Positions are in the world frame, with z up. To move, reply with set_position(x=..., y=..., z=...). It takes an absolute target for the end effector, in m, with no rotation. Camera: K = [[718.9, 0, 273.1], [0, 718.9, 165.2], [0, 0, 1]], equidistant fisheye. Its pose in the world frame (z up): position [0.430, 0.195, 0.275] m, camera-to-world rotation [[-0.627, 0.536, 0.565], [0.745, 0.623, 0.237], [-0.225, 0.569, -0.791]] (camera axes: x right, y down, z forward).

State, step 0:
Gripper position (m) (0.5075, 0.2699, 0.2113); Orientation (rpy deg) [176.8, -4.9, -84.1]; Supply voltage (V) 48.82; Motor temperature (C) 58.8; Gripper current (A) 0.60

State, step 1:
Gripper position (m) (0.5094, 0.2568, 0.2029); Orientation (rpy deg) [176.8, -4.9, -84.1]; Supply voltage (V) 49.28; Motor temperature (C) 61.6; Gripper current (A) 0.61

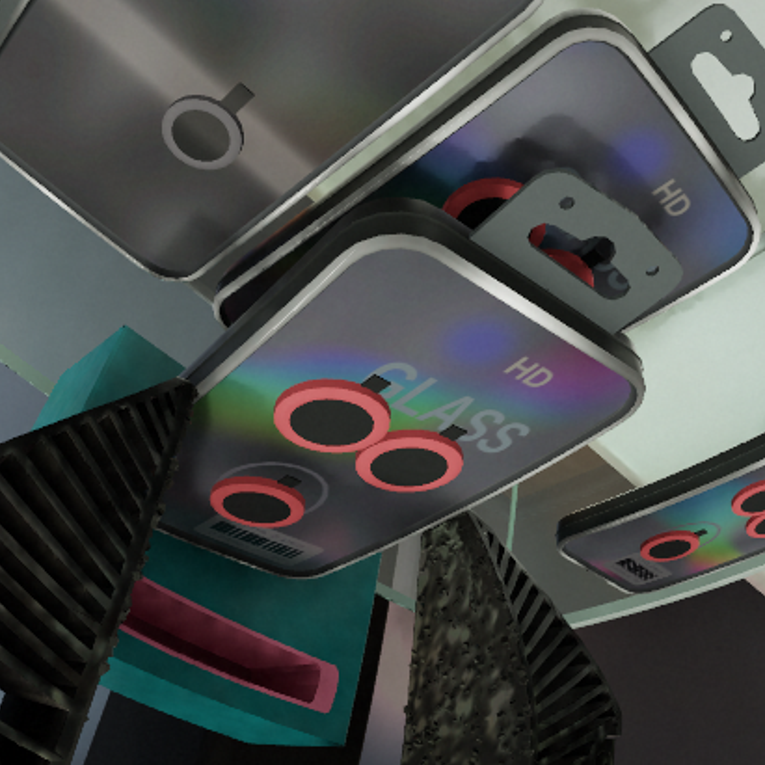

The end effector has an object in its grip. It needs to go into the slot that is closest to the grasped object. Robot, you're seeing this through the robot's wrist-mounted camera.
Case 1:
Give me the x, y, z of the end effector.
(0.5094, 0.2568, 0.2029)

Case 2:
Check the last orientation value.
[176.8, -4.9, -84.1]

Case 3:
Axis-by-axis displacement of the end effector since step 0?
(0.0019, -0.0131, -0.0084)
